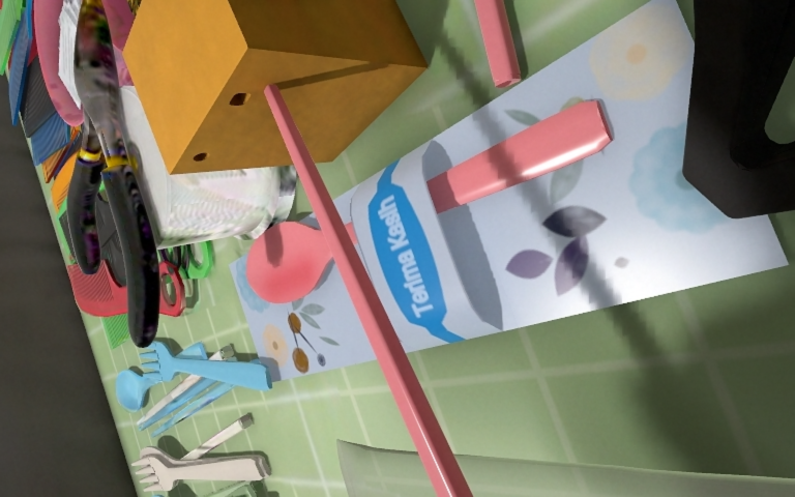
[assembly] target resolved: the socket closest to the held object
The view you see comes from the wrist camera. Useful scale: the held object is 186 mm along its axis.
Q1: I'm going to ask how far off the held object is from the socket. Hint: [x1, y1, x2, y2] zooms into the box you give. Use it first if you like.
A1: [210, 30, 360, 180]
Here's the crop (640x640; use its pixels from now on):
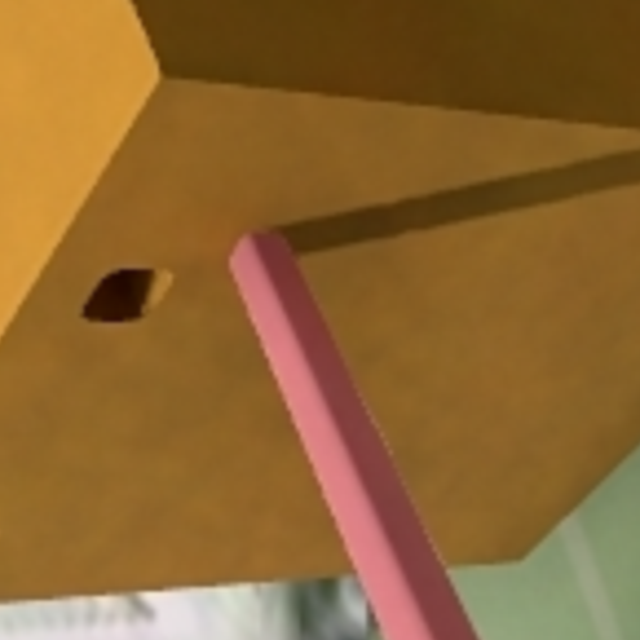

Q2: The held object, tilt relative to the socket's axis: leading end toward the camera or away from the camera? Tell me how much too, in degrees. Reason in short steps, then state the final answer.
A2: If it were straight, the held object would be seen about 60° from end-on
It's seen about 54° from end-on
Its back end leans 60 - 54 = 6° toward the camera, so its leading end points away from the camera
Answer: 6° away

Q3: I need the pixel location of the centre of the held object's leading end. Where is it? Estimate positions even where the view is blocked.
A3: (257,250)

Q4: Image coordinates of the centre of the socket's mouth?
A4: (127,295)

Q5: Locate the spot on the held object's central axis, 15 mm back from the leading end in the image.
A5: (351,456)

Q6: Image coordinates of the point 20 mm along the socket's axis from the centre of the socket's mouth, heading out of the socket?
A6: (253,592)

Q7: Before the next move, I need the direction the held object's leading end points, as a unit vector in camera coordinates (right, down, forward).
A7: [-0.42, -0.87, 0.26]

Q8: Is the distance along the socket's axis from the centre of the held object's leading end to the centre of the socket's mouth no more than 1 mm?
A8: yes

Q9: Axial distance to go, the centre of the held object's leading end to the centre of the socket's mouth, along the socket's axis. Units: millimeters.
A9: 0.2 mm

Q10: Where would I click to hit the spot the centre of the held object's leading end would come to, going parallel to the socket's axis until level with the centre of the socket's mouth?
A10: (255,247)

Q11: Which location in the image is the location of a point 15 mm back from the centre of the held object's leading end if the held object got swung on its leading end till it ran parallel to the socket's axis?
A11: (352,469)

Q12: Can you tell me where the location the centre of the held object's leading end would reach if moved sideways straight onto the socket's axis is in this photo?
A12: (128,299)
